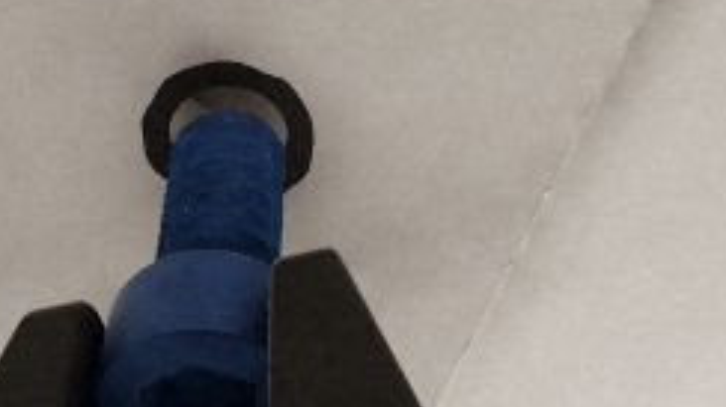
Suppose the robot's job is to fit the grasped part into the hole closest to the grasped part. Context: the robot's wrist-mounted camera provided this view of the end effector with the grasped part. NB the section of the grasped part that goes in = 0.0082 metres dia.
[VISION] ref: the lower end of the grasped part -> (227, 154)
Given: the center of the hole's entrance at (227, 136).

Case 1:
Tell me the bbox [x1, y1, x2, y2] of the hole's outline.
[168, 86, 286, 185]

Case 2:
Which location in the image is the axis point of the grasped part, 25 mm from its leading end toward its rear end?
(203, 377)

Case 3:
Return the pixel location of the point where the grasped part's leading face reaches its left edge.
(170, 149)

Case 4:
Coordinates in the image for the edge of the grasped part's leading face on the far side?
(224, 202)

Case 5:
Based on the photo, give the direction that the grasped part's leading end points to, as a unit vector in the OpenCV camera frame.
[0.06, -0.56, 0.82]

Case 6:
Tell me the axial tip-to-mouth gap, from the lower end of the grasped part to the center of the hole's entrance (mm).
4.7 mm

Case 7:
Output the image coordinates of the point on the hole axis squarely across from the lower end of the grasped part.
(225, 172)

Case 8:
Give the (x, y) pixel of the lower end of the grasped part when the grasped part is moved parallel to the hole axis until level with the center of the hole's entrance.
(230, 119)

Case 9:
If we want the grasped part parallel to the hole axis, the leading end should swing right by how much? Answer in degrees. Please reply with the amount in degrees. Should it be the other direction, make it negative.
-0.9

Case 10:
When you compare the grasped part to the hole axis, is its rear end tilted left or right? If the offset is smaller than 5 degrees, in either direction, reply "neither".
neither

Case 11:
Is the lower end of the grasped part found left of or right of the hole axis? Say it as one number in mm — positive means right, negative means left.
0.1

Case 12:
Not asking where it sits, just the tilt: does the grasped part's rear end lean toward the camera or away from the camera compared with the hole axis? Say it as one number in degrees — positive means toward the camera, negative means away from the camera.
0.5

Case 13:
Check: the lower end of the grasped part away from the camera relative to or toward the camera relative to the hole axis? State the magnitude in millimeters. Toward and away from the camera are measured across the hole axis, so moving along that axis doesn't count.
Toward, 1.5 mm

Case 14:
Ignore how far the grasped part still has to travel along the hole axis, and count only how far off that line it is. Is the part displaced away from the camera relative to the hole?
No

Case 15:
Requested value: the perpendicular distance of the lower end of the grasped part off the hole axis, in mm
1.5 mm
